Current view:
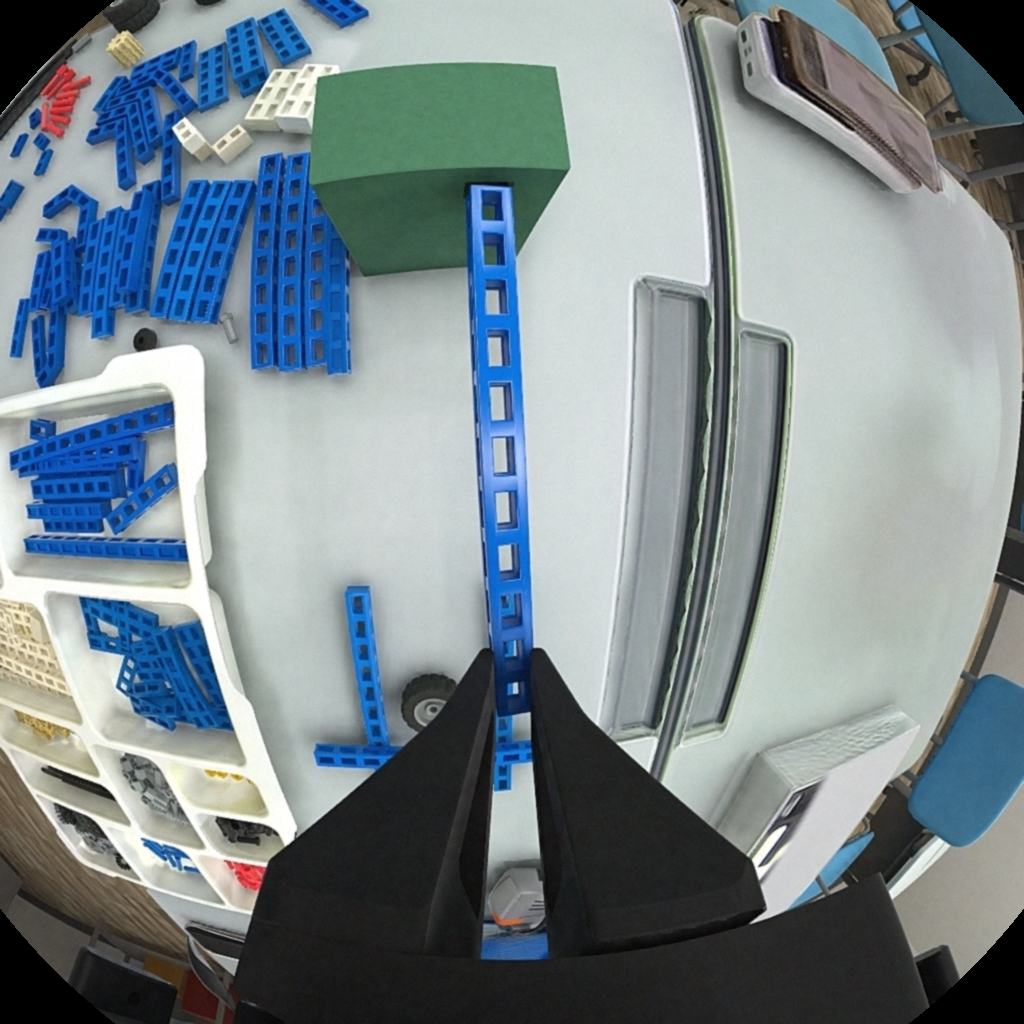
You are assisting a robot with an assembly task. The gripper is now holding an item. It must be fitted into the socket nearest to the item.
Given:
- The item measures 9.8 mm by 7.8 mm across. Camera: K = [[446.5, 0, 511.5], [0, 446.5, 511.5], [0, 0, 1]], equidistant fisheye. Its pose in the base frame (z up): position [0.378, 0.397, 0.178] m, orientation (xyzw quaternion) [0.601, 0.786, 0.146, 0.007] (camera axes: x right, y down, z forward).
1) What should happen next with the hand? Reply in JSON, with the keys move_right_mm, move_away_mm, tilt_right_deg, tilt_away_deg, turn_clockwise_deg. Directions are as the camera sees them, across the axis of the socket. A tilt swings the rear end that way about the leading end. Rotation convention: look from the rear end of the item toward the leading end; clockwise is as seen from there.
{"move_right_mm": 0.0, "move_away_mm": 6.2, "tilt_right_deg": 1, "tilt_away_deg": 5, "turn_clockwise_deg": -4}

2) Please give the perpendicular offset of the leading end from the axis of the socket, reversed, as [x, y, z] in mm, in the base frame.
[-0.3, 0.8, -6.2]

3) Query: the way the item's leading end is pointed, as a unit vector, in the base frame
[-0.95, -0.32, -0.08]

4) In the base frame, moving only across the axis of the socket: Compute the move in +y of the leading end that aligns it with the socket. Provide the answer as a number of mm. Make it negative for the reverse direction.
0.8

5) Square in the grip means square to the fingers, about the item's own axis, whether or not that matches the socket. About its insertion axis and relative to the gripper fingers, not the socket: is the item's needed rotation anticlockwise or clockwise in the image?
anticlockwise

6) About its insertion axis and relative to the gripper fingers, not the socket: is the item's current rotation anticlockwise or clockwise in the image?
clockwise

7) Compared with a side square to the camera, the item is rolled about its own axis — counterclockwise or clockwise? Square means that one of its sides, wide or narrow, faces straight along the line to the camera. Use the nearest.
clockwise

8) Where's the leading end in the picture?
(488, 192)

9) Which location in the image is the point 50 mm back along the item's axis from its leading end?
(497, 392)

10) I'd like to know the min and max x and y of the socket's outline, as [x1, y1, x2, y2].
[462, 181, 515, 199]

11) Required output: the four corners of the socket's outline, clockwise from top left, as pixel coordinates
(465, 182), (515, 181), (508, 198), (462, 199)

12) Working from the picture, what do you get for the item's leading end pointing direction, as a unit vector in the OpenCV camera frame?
[-0.05, -0.98, -0.17]

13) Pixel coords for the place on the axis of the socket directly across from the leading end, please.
(488, 203)

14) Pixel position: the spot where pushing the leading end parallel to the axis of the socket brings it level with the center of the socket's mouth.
(487, 179)

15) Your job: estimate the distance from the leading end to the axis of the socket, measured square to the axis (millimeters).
6.2 mm
